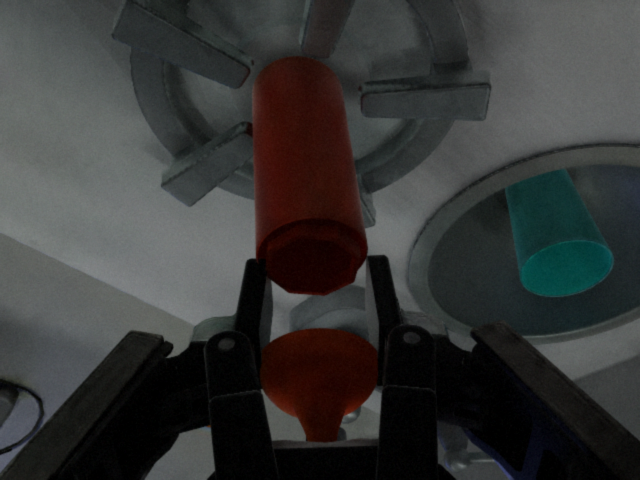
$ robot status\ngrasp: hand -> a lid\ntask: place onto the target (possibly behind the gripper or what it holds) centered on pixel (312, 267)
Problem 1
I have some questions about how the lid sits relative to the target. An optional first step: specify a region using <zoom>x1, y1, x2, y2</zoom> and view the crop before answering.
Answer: <zoom>110, 90, 480, 460</zoom>
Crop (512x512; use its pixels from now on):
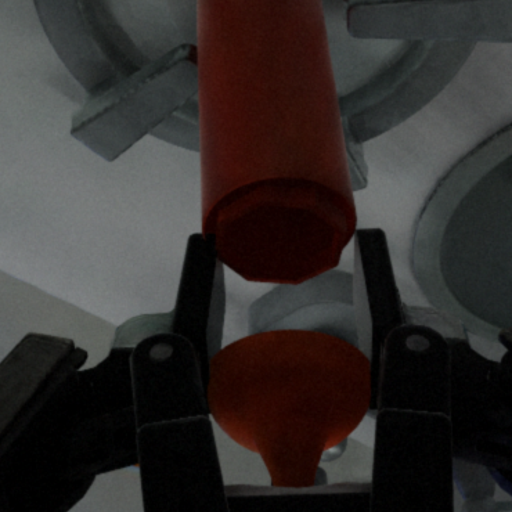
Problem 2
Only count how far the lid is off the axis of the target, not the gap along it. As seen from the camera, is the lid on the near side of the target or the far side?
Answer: far
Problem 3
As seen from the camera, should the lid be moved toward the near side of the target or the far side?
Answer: near
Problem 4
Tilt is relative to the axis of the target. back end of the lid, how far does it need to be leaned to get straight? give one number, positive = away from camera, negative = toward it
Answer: +4°
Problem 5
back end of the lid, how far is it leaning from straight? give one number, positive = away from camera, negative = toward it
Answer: -4°
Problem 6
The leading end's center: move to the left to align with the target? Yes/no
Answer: Yes
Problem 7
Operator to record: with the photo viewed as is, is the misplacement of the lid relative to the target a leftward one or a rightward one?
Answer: Rightward
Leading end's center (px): [288, 380]
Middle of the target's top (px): [279, 244]
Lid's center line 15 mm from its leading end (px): [288, 445]
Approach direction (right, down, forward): [-0.01, -0.75, 0.67]
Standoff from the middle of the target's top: 26.9 mm
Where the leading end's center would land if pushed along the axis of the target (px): [287, 276]
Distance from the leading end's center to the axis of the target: 11.3 mm
